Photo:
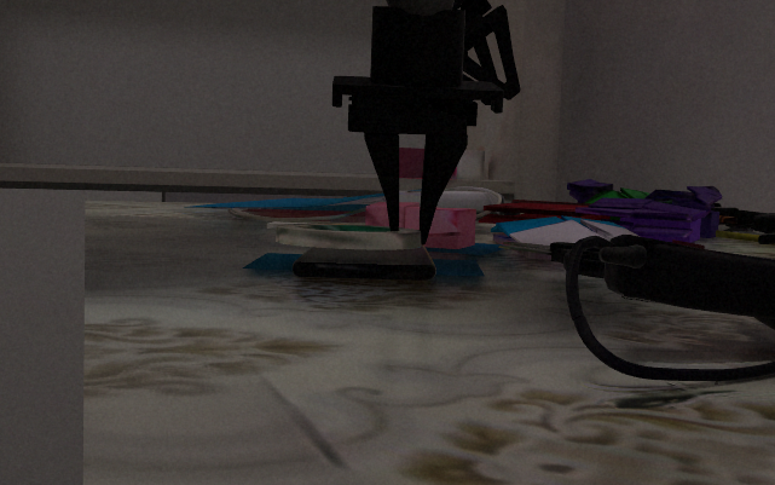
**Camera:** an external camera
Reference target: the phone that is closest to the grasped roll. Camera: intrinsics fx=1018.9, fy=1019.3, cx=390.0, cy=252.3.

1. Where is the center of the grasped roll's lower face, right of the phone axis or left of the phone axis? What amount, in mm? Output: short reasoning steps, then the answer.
Leading end at [348, 243], phone at [367, 250]
Gap along the axis ≈ 6.2 mm
Pushed straight on, it lands at [348, 253]
Its miss has a component of 18.6 px left
Scale that way ≈ 1.54 px/mm
Offset = 18.6 / 1.54 = 12.1 mm
Answer: Left, 12.1 mm
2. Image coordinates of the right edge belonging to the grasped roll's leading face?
[421, 246]
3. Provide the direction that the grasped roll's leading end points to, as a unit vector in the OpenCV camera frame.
[-0.04, 1.00, 0.08]
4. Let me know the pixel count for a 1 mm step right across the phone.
1.5
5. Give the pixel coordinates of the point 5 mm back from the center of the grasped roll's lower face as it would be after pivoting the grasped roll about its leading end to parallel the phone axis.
[349, 235]
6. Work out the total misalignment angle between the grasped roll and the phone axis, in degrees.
1°
